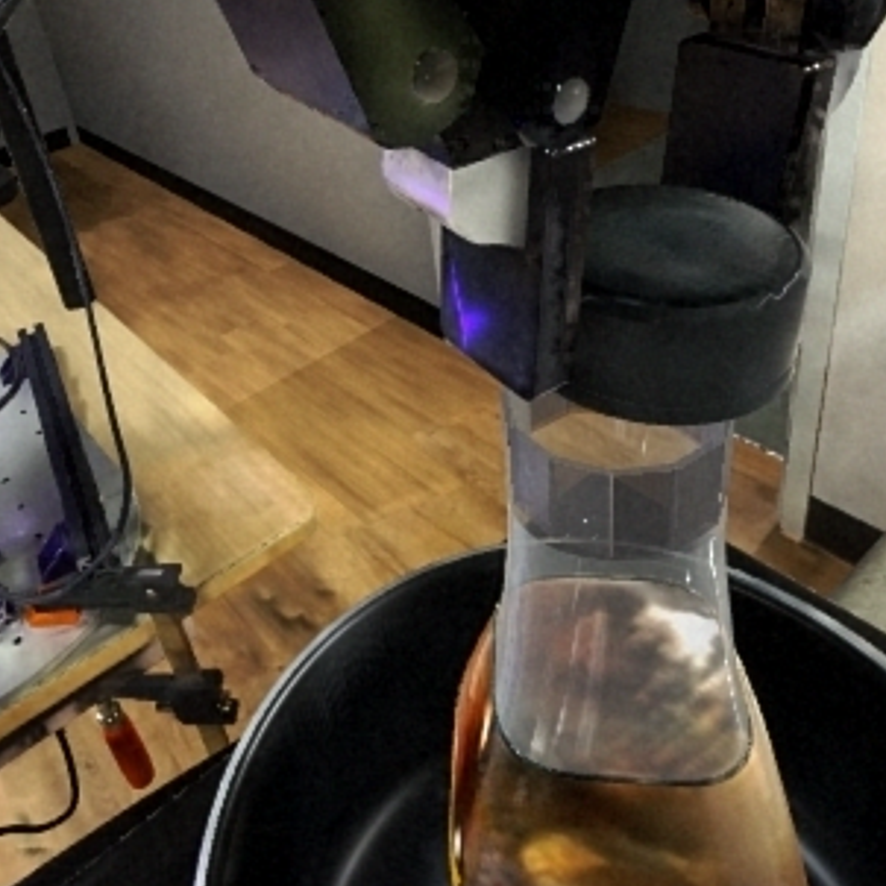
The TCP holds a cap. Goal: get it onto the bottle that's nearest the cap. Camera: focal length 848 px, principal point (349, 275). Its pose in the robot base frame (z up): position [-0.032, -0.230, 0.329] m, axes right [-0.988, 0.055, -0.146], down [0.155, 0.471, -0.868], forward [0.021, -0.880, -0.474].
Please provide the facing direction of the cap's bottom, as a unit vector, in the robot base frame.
[0.04, -0.05, -1.00]
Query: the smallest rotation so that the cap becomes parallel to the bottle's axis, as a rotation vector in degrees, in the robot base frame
[3, 2, 0]
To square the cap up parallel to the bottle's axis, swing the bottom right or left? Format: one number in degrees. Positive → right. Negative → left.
3
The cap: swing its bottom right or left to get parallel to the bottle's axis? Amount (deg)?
3° right
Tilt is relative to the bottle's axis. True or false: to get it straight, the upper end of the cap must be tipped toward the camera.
False
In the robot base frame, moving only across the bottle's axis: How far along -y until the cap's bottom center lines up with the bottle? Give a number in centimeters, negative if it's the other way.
-0.39
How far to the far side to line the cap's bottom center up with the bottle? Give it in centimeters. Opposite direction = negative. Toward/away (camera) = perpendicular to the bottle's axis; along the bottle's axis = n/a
-0.61
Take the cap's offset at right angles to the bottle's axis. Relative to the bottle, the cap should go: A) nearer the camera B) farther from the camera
A
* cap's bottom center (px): (650, 345)
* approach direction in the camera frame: [0.15, 0.87, 0.47]
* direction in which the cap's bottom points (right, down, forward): [0.10, 0.85, 0.52]
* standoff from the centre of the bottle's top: 0.60 cm
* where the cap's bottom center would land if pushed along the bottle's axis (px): (649, 377)
